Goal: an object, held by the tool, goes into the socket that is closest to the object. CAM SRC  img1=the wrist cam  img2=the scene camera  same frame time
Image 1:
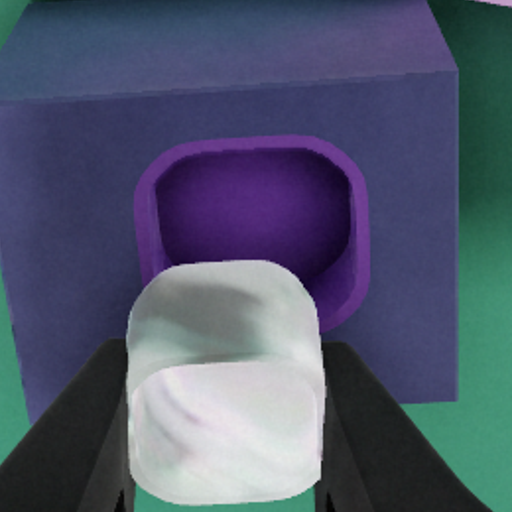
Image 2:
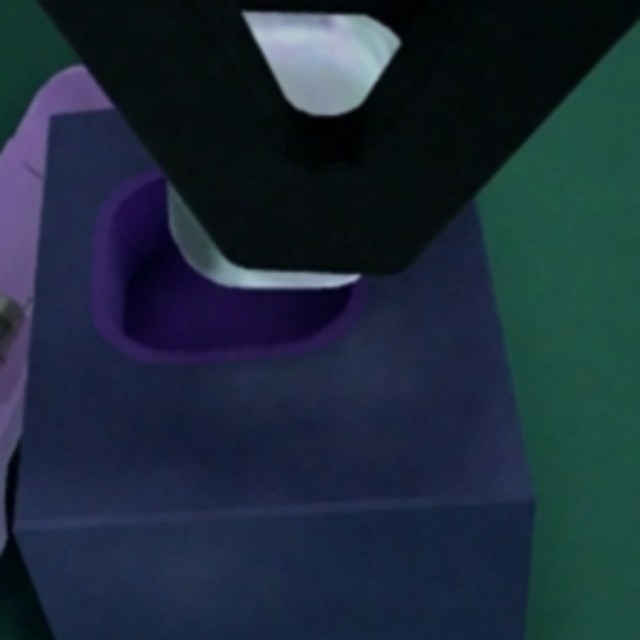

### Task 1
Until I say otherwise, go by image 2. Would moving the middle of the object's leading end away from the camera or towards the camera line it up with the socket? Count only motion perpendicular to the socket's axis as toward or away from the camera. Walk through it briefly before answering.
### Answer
Image 2: leading end at (277, 225), socket at (226, 253)
Image 1: leading end at (226, 318), socket at (253, 242)
Let g be the gap along the axis, d the offset away from image 2's camera, and s the offset to the right in image 2
s ≈ 5.0 mm
In image 2 it looks 1.8 mm out along the axis: 0.68 g + 0.73 d - 0.02 s = 1.8
In image 1 it looks -3.0 mm across the axis (right is positive): 0.99 d + 0.13 s = -3.0
Solving: g = 6.8 mm, d = -3.7 mm
Answer: away

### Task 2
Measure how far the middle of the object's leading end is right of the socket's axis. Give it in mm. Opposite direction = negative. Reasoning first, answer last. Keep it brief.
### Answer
Leading end at (277, 225), socket at (226, 253)
Gap along the axis ≈ 6.8 mm
Pushed straight in, it lands at (283, 274)
Its miss has a component of 53.7 px right
Scale that way ≈ 10.76 px/mm
Offset = 53.7 / 10.76 = 5.0 mm
Answer: 5.0

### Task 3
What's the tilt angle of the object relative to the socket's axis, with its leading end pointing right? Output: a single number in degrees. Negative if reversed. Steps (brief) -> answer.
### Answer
Leading end at (277, 225)
10 mm back along its center line: (282, 142)
If it were straight, that would be at (268, 143)
The difference has a component of 14.6 px right
At about 11.99 px/mm, that's 14.6 / 11.99 = 1.2 mm
Its tail end leans asin(1.2 / 10) = 7° that way, so its leading end points left
Answer: -7
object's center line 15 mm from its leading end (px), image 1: (225, 421)
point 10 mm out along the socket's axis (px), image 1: (253, 291)
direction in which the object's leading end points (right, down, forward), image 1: [0.00, -0.51, 0.86]
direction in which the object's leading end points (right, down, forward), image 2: [0.06, 0.68, 0.73]
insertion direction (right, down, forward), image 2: [0.18, 0.67, 0.72]
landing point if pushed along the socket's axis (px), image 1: (227, 284)
